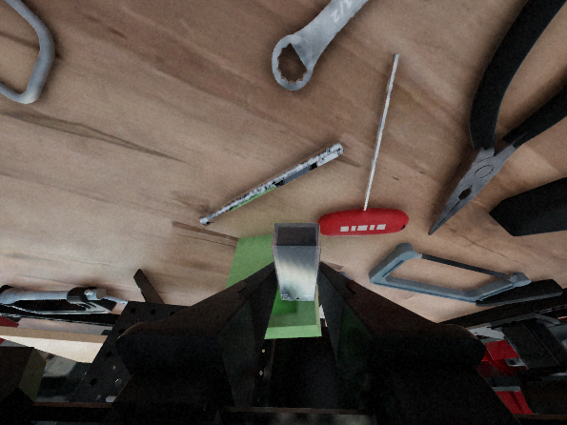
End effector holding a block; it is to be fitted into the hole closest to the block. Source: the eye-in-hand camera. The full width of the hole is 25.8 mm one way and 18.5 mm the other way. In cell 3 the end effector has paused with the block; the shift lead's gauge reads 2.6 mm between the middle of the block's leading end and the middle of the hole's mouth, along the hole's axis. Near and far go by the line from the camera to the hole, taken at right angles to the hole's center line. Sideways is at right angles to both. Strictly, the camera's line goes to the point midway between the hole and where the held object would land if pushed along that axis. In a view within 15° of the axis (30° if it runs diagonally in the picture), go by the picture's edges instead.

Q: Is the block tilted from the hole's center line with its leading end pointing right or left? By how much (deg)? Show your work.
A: Leading end at (298, 289)
50 mm back along its center line: (296, 250)
If it were straight, that would be at (281, 253)
The difference has a component of 14.9 px right
At about 1.78 px/mm, that's 14.9 / 1.78 = 8.4 mm
Its tail end leans asin(8.4 / 50) = 10° that way, so its leading end points left
So: Left, 10°
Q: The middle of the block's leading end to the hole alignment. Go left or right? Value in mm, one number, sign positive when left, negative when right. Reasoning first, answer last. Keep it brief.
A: Leading end at (298, 289), hole at (280, 301)
Gap along the axis ≈ 2.6 mm
Pushed straight in, it lands at (298, 291)
Its miss has a component of 20.8 px right
Scale that way ≈ 1.35 px/mm
Offset = 20.8 / 1.35 = 15.4 mm
So: +15.4
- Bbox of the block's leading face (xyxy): [281, 279, 314, 301]
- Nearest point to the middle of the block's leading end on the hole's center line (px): (279, 299)
